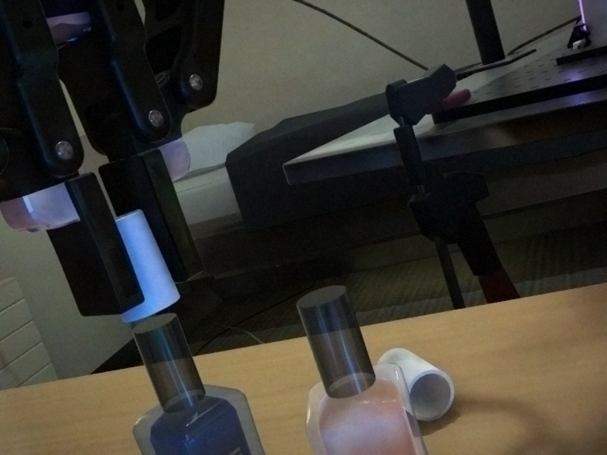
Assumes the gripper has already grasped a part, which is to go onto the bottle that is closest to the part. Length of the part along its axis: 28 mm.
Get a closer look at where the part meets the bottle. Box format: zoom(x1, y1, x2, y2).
zoom(90, 260, 220, 390)
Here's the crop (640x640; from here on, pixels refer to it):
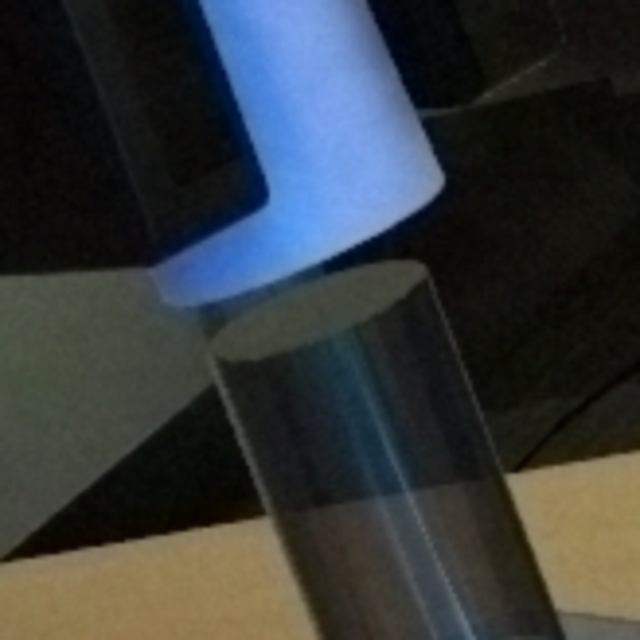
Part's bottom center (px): (306, 242)
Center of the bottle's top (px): (315, 308)
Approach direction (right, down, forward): [0.31, 0.93, 0.20]
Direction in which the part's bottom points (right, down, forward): [0.37, 0.92, 0.14]
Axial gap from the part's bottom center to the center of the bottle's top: 3.4 mm
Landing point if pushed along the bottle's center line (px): (327, 296)
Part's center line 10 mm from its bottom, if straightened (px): (245, 83)
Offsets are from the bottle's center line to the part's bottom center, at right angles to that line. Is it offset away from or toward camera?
Away
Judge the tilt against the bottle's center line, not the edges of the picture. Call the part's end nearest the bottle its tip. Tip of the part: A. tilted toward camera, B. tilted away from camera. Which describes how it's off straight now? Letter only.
A
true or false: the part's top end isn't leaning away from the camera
false
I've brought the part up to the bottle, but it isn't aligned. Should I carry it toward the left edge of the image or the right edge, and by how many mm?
The left edge, 0.9 mm
